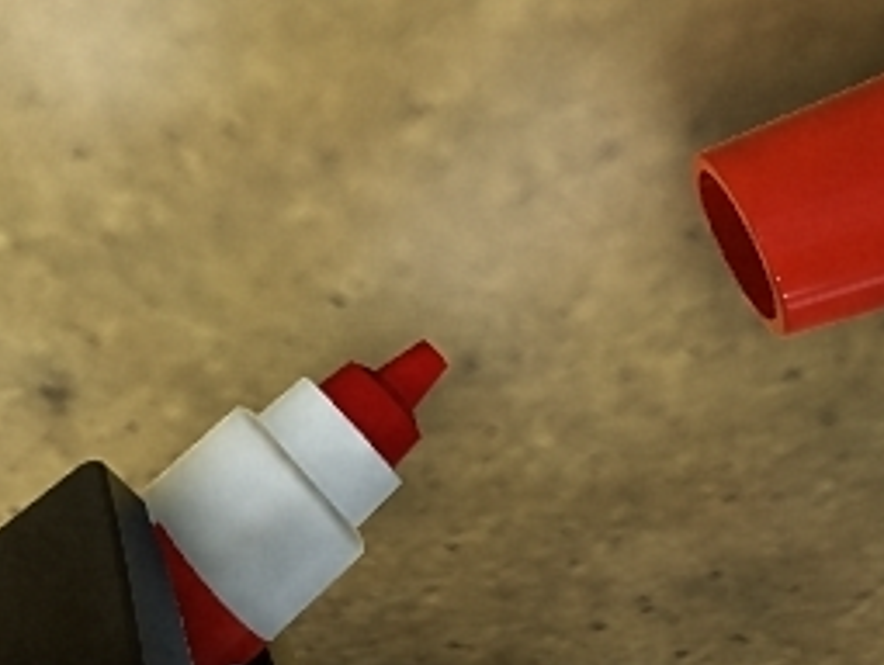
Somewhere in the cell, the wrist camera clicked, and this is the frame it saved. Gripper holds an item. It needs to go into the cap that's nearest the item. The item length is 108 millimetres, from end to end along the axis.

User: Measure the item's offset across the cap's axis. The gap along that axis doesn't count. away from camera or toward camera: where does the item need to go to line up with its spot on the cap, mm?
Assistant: away from camera, 2.5 mm

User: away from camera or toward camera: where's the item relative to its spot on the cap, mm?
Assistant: toward camera, 2.5 mm

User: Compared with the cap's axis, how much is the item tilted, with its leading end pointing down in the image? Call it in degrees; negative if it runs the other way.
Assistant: -22

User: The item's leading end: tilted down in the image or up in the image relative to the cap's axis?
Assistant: up

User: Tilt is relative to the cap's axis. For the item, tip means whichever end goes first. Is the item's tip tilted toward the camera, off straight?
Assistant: No.

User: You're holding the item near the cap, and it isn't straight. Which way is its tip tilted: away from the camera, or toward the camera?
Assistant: away

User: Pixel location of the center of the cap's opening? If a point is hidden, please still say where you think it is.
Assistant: [735, 244]

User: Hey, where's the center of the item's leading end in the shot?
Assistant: [435, 353]

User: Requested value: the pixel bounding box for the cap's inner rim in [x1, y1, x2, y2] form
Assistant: [698, 170, 775, 319]

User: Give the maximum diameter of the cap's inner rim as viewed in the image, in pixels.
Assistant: 165 px

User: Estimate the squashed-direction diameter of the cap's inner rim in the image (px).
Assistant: 33 px

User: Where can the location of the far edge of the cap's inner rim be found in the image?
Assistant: [721, 249]

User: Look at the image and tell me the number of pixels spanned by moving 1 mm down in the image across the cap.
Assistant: 12.4

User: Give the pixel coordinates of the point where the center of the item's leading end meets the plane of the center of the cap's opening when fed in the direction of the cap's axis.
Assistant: [742, 245]

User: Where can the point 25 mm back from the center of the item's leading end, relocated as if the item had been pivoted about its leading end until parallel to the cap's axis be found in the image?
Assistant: [189, 439]

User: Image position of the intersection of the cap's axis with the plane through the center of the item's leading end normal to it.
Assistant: [437, 349]
